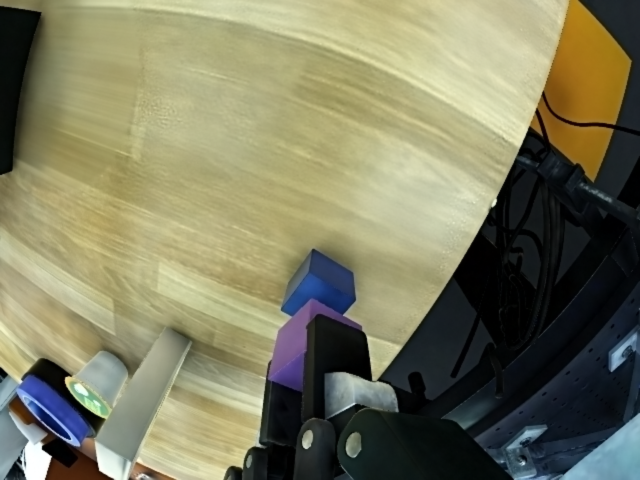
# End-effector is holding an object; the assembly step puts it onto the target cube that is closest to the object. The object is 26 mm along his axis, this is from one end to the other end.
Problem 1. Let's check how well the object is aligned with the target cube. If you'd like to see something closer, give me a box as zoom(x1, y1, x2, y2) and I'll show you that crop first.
zoom(270, 250, 410, 390)
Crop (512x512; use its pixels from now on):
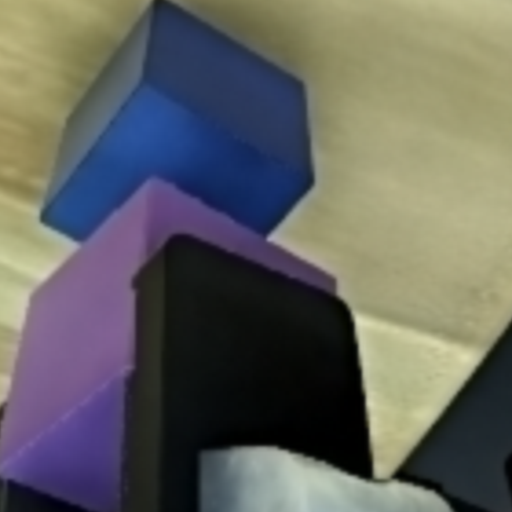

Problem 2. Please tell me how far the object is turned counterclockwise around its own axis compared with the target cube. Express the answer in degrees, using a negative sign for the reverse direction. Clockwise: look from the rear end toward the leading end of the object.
-3.3

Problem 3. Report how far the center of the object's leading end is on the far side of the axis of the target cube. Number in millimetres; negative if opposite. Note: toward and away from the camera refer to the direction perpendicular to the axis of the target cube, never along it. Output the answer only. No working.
1

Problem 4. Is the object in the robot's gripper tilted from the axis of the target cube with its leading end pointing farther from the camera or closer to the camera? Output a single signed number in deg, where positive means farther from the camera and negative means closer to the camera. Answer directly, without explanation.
-8.1

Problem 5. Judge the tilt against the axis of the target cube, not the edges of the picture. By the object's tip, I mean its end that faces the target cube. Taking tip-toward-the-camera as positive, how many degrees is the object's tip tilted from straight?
8.1 degrees

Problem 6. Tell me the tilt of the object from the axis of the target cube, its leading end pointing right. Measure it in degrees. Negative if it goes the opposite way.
0.3
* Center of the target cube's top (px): (174, 205)
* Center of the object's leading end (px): (180, 287)
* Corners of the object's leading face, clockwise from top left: (28, 293), (153, 171), (339, 276), (202, 380)
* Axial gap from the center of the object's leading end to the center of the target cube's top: 15 mm
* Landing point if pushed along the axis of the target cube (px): (186, 210)
